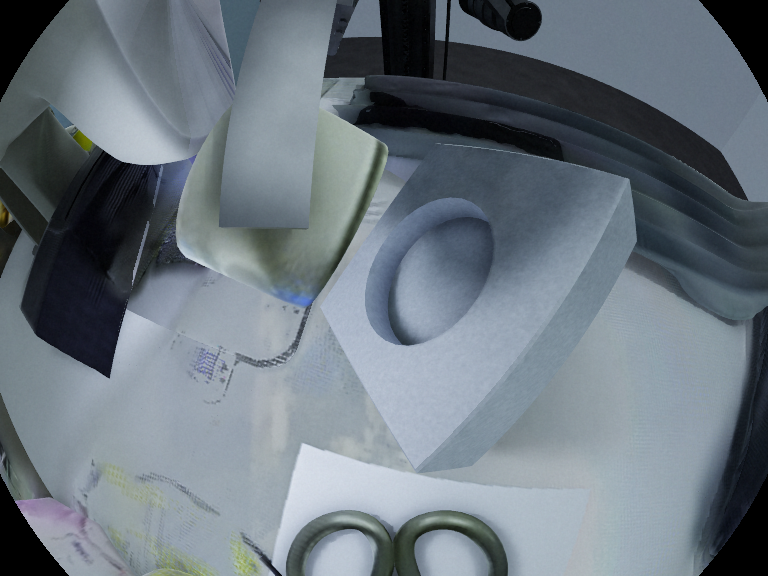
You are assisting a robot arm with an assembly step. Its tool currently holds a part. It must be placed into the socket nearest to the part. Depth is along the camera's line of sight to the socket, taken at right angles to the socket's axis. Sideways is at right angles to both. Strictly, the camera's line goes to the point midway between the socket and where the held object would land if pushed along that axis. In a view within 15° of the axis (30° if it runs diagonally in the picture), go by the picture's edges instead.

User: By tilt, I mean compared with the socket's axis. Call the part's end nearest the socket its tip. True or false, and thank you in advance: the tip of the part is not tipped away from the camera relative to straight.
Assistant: True
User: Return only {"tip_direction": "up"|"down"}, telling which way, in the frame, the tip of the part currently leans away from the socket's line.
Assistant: {"tip_direction": "up"}
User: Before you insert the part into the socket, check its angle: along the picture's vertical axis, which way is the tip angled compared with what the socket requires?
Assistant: Up
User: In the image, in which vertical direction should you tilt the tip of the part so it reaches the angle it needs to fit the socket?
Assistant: Down
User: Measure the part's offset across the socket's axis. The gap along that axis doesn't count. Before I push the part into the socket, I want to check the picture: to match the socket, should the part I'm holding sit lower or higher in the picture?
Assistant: higher
